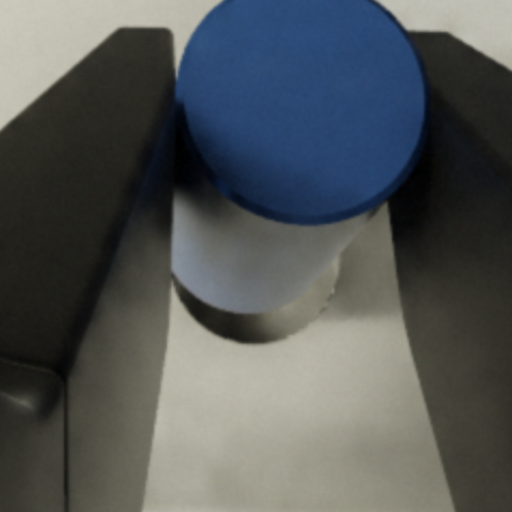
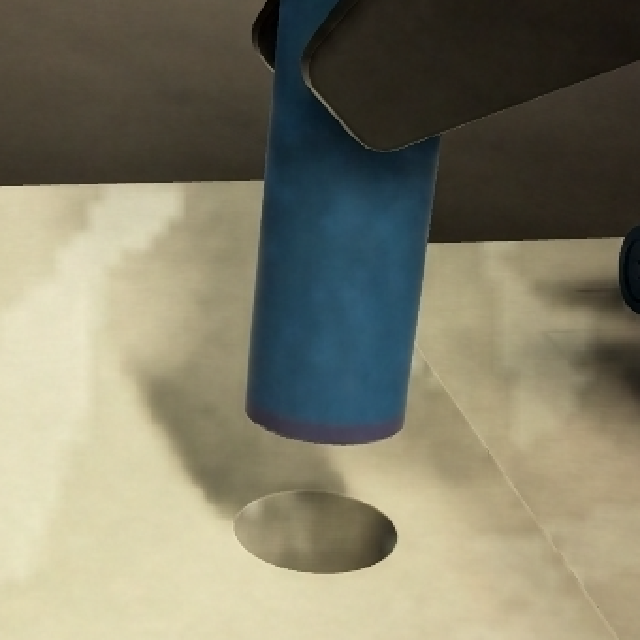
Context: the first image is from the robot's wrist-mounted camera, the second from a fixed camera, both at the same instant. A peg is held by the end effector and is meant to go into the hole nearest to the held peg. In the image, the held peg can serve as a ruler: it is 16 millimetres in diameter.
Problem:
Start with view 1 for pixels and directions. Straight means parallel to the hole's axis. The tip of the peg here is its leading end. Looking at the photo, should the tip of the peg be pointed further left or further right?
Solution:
It should be pointed further right.

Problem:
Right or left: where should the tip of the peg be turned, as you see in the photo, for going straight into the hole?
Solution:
right

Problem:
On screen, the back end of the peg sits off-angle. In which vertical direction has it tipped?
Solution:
Down

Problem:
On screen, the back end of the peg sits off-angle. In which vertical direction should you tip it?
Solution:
Up
